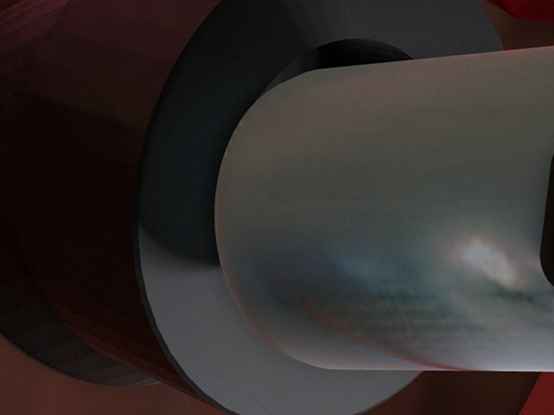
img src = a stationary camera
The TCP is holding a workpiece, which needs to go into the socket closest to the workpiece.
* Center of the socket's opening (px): [343, 189]
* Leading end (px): [315, 220]
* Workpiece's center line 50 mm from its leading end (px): [534, 210]
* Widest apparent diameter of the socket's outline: 303 px
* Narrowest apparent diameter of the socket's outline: 222 px
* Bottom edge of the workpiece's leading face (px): [296, 361]
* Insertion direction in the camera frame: [-0.64, -0.23, 0.73]
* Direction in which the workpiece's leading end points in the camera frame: [-0.71, 0.01, 0.70]
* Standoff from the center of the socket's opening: 13 mm
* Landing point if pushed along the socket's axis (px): [271, 205]
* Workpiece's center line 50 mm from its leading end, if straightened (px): [513, 286]

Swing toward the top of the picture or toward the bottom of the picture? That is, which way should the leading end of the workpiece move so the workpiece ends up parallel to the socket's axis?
Up

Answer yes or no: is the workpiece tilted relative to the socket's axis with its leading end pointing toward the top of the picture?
No

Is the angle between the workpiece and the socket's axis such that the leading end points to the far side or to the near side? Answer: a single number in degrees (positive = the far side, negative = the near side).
-1.1

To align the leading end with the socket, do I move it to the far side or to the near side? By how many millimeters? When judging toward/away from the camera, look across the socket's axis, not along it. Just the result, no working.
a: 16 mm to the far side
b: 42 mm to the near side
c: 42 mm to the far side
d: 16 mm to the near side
a

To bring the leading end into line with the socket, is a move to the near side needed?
No
